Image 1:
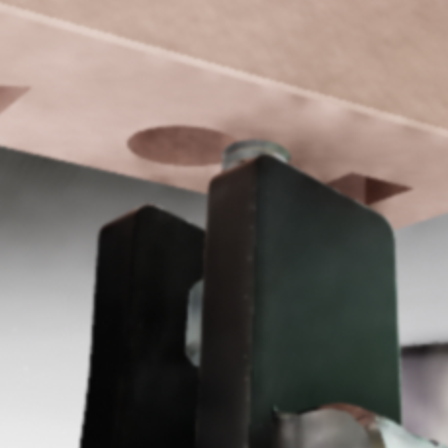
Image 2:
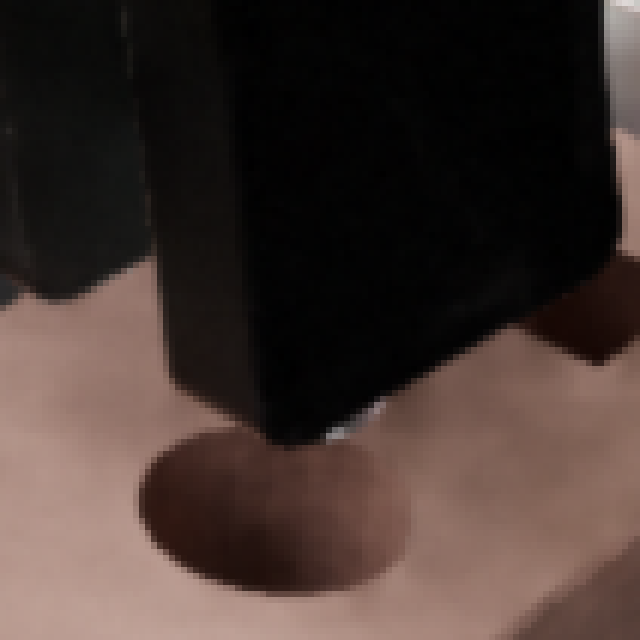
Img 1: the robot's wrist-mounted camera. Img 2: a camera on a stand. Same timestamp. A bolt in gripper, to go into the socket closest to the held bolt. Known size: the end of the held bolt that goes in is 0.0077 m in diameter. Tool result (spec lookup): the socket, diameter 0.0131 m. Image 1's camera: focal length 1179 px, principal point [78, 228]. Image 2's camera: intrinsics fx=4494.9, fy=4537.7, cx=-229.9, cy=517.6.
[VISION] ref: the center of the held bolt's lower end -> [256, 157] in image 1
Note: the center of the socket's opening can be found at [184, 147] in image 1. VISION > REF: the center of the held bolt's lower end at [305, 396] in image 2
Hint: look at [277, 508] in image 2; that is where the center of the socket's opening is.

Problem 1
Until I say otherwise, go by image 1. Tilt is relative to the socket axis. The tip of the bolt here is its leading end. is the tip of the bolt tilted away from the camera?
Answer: yes
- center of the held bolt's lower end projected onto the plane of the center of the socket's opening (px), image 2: [303, 408]
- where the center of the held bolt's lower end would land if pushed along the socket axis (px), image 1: [256, 151]
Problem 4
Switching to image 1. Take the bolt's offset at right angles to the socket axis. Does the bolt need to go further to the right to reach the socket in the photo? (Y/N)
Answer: N
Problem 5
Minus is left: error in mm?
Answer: 8.1 mm
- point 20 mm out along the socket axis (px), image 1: [174, 319]
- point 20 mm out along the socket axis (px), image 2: [316, 145]
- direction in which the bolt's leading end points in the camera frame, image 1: [0.11, -0.90, 0.43]
